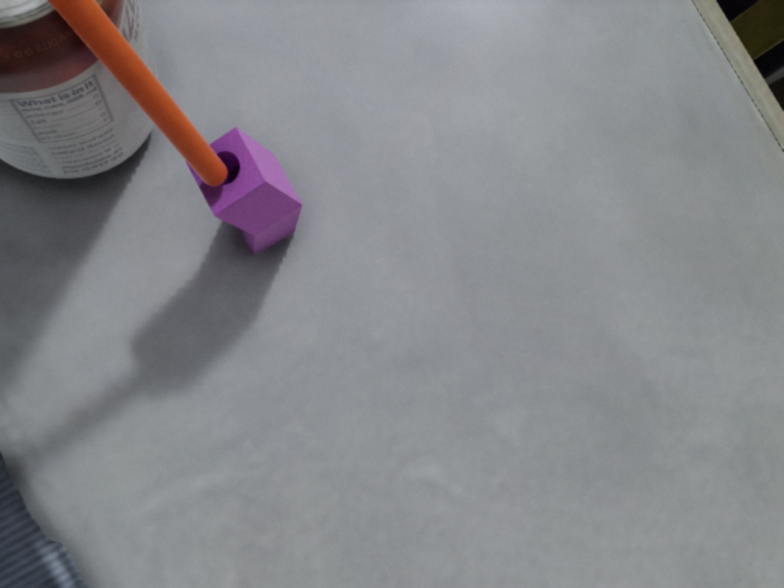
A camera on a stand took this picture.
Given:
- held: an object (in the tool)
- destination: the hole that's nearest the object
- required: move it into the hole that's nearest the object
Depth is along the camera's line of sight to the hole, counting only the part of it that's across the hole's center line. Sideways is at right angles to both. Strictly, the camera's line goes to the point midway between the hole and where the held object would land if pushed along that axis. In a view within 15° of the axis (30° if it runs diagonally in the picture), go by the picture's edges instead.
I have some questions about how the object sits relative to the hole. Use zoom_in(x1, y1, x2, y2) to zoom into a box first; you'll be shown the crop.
zoom_in(160, 130, 270, 240)
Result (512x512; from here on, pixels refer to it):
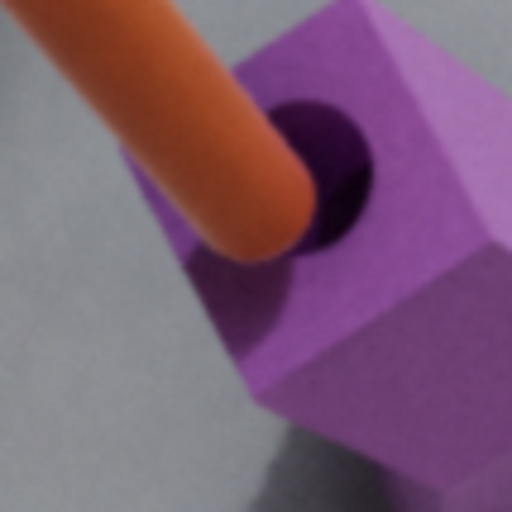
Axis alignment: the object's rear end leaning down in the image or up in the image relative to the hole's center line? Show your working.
Leading end at (259, 209)
10 mm back along its center line: (197, 134)
If it were straight, that would be at (189, 169)
The difference has a component of 33.5 px up in the image
At about 15.96 px/mm, that's 33.5 / 15.96 = 2.1 mm
Its rear end leans asin(2.1 / 10) = 12° that way, so its leading end points down in the image
Answer: up
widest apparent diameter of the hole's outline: 162 px
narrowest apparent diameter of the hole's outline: 145 px
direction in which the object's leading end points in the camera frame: [0.21, 0.35, 0.91]
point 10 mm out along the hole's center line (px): (230, 137)
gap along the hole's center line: 3.7 mm
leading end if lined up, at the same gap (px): (273, 163)
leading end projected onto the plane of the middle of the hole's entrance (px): (283, 223)
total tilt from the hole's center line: 13 deg
